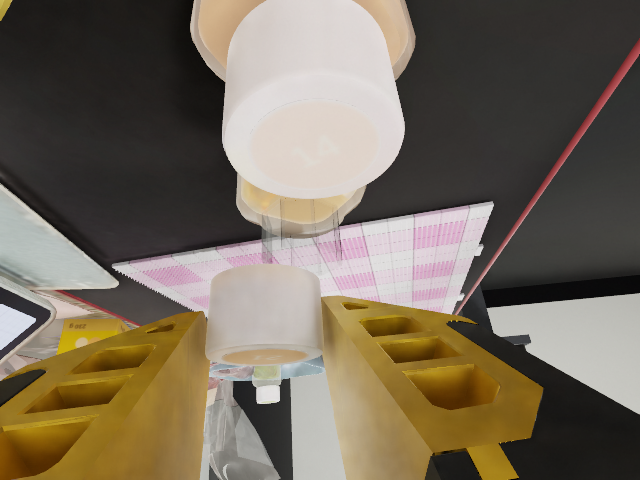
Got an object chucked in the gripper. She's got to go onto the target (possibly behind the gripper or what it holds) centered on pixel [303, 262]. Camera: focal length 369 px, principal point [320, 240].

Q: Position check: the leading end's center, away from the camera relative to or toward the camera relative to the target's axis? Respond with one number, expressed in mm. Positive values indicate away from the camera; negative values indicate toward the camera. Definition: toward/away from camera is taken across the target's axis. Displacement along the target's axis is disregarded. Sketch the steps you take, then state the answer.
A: Leading end at [266, 284], target at [303, 262]
Gap along the axis ≈ 6.2 mm
Pushed straight on, it lands at [266, 262]
Its miss has a component of 1.3 px toward the camera
Scale that way ≈ 1.48 px/mm
Offset = 1.3 / 1.48 = 0.9 mm
=> -0.9

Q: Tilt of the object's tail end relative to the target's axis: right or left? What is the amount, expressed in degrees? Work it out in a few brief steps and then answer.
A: Leading end at [266, 284]
10 mm back along its center line: [266, 321]
If it were straight, that would be at [266, 321]
The difference has a component of 0.4 px left
At about 4.01 px/mm, that's 0.4 / 4.01 = 0.1 mm
Its tail end leans asin(0.1 / 10) = 1° that way, so its leading end points right
=> Left, 1°

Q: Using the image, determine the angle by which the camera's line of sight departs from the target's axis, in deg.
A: 66°

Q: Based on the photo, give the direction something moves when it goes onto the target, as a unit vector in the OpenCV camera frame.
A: [-0.07, -0.89, 0.46]

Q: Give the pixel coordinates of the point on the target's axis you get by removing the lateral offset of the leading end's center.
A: [304, 283]

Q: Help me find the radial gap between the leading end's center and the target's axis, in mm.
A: 10.1 mm
